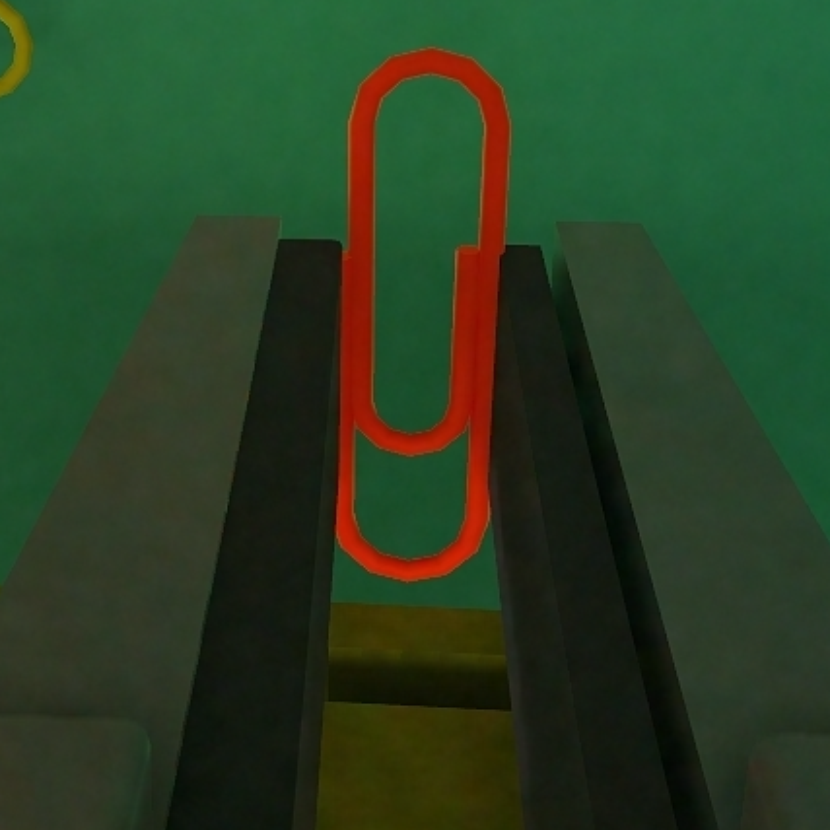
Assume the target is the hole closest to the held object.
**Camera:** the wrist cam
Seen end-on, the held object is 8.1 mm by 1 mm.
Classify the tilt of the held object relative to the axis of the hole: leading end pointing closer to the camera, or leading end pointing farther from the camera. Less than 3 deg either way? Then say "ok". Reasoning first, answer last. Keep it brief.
Leading end at (408, 580)
20 mm back along its center line: (417, 210)
If it were straight, that would be at (424, 251)
The difference has a component of 47.7 px farther from the camera
At about 11.95 px/mm, that's 47.7 / 11.95 = 4.0 mm
Its rear end leans asin(4.0 / 20) = 12° that way, so its leading end points closer to the camera
Answer: closer
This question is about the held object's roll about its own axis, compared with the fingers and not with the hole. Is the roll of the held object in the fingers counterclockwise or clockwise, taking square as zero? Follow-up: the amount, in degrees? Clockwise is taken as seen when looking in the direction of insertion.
1 deg clockwise
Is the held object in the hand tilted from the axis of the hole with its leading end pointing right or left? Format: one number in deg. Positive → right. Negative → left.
1
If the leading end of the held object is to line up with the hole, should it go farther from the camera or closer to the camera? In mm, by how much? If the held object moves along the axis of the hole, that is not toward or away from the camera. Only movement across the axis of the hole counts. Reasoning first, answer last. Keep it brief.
Leading end at (408, 580), hole at (425, 678)
Gap along the axis ≈ 2.8 mm
Pushed straight in, it lands at (406, 619)
Its miss has a component of 57.1 px farther from the camera
Scale that way ≈ 14.56 px/mm
Offset = 57.1 / 14.56 = 3.9 mm
Answer: 3.9 mm closer
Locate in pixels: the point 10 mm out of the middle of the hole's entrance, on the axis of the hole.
(434, 529)
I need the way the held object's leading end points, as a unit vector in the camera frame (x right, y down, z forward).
[0.00, 0.92, 0.40]
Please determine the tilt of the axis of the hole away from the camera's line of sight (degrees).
43
